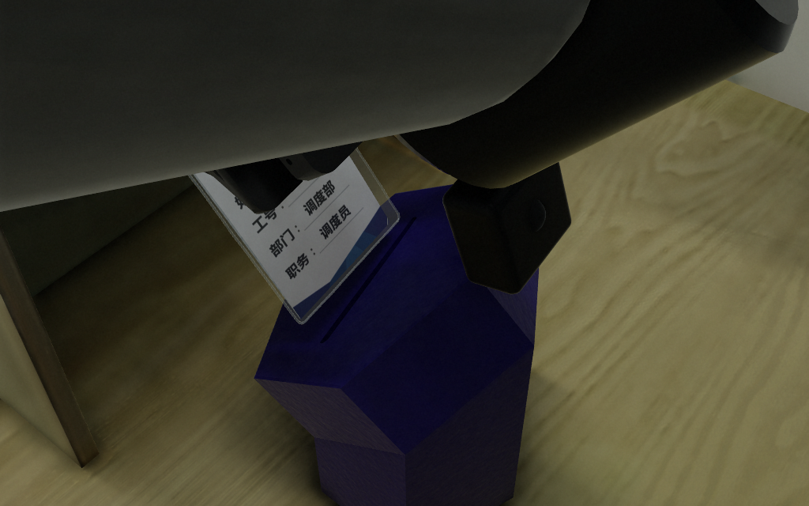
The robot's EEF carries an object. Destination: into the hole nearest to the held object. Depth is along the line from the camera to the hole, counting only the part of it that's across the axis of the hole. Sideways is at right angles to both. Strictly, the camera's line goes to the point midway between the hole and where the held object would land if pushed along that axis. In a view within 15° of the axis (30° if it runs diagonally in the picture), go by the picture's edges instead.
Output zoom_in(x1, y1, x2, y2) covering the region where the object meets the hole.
zoom_in(270, 180, 510, 420)
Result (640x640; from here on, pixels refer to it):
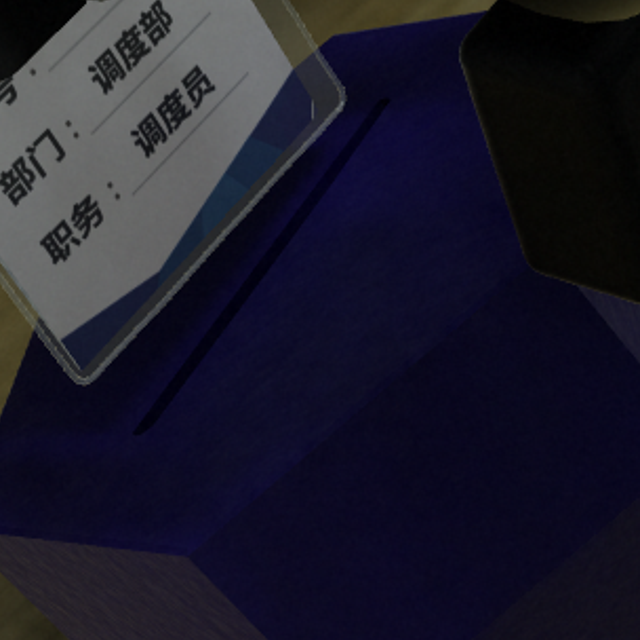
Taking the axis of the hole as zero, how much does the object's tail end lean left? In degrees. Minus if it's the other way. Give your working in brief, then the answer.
Leading end at x=222, y=242
30 mm back along its center line: x=130, y=105
If it were straight, that would be at x=112, y=118
The difference has a component of 21.9 px right
At about 6.05 px/mm, that's 21.9 / 6.05 = 3.6 mm
Its tail end leans asin(3.6 / 30) = 7° that way, so its leading end points left
So: -7
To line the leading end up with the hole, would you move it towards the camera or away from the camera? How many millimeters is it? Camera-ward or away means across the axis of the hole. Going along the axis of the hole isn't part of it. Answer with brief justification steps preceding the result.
Leading end at x=222, y=242, hole at x=268, y=259
Gap along the axis ≈ 7.1 mm
Pushed straight in, it lands at x=247, y=271
Its miss has a component of 5.1 px away from the camera
Scale that way ≈ 2.41 px/mm
Offset = 5.1 / 2.41 = 2.1 mm
So: towards, 2.1 mm
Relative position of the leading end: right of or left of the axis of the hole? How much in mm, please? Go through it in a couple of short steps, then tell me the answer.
Leading end at x=222, y=242, hole at x=268, y=259
Gap along the axis ≈ 7.1 mm
Pushed straight in, it lands at x=247, y=271
Its miss has a component of 22.9 px left
Scale that way ≈ 5.84 px/mm
Offset = 22.9 / 5.84 = 3.9 mm
So: left, 3.9 mm
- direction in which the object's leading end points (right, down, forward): [0.49, 0.76, 0.43]
